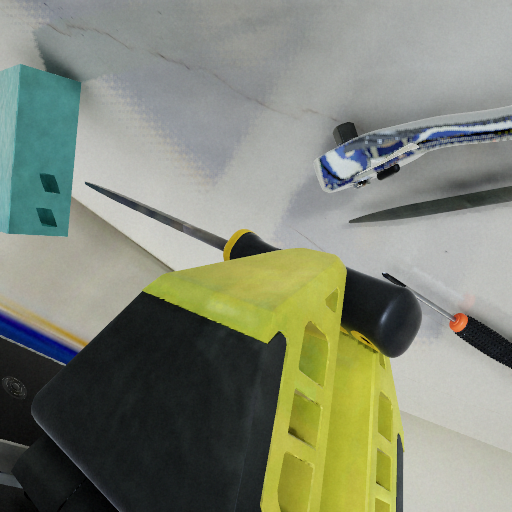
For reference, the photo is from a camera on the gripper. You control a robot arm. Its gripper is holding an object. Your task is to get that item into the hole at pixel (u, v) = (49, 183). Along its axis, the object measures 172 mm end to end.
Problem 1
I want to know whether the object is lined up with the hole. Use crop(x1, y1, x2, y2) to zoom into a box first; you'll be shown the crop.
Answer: crop(20, 120, 130, 230)
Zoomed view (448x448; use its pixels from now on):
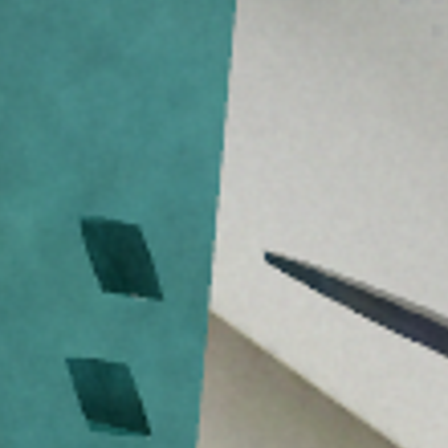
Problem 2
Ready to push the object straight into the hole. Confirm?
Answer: Not yet. Tilt the object's back end 9 degrees toward the top of the picture, pivoting on its leading end. Move the object 7.1 mm toward the viewer. Then guide it straight in.
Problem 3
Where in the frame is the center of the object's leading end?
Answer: (268, 256)
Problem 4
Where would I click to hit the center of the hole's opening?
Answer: (120, 258)
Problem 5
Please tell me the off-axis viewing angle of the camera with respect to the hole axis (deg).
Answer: 22
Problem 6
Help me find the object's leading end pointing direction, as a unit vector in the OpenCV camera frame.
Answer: [-0.67, -0.30, 0.68]
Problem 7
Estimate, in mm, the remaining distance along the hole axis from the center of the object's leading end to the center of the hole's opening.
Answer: 24.6 mm
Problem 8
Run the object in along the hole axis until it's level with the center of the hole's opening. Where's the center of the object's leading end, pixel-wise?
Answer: (178, 247)
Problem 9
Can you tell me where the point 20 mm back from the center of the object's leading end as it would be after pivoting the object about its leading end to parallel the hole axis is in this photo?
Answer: (352, 264)
